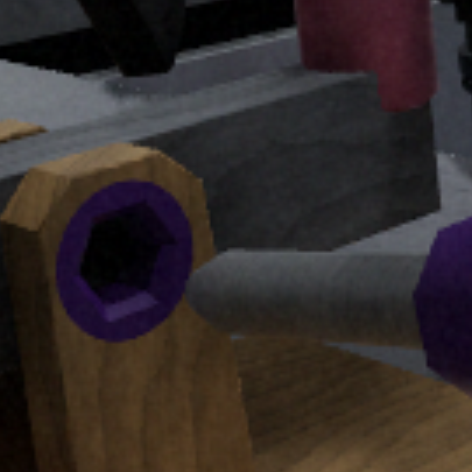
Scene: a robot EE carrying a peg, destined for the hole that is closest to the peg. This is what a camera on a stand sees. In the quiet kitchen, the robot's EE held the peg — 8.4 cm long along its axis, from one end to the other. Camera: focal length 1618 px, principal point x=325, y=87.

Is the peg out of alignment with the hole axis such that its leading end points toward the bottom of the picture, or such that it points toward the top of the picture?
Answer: Down
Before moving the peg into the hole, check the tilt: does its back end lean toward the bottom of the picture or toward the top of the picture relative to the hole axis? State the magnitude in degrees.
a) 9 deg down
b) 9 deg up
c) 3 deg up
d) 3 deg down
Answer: b
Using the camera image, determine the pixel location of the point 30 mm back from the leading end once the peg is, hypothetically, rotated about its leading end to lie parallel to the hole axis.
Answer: x=410, y=358
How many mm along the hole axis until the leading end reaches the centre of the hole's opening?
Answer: 13.4 mm
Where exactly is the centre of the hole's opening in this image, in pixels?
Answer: x=125, y=260
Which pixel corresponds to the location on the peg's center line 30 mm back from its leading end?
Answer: x=418, y=301
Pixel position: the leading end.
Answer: x=200, y=290
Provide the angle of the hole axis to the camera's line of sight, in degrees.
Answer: 35 deg
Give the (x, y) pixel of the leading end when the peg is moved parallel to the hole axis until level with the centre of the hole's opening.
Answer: x=124, y=266
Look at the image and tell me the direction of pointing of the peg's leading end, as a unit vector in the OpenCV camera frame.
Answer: [-0.67, 0.06, 0.74]
